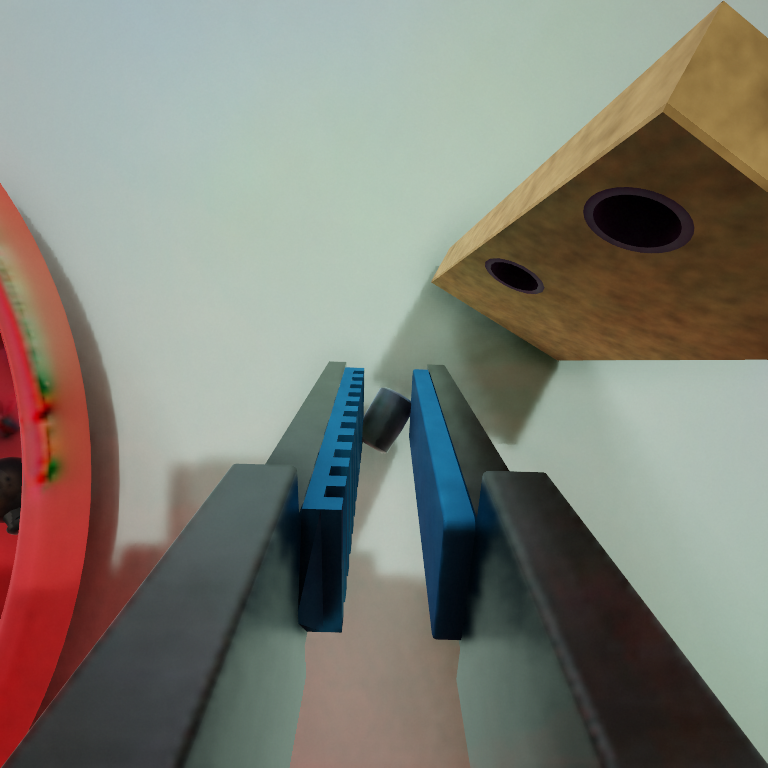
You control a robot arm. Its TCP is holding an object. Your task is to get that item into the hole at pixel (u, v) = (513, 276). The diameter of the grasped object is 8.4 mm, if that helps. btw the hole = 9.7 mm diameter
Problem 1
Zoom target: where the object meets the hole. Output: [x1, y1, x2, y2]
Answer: [320, 210, 600, 490]
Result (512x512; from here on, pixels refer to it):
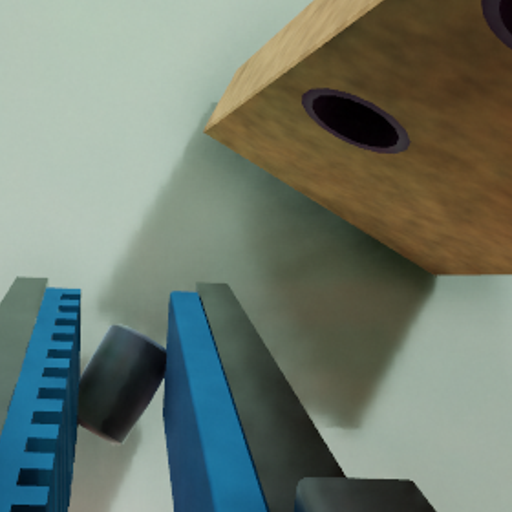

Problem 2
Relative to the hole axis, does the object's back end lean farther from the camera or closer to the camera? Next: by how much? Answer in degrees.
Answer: 7 degrees closer

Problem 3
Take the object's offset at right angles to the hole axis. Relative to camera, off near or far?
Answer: Far

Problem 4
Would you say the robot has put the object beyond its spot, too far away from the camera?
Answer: Yes
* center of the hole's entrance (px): (354, 122)
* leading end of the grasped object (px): (144, 339)
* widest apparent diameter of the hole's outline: 94 px
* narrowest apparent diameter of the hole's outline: 37 px
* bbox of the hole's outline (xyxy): [311, 95, 399, 147]
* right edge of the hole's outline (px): (396, 144)
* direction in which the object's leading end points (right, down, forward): [0.50, -0.85, 0.14]
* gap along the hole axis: 30.6 mm
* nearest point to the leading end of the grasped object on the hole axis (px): (213, 376)
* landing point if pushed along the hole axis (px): (270, 112)
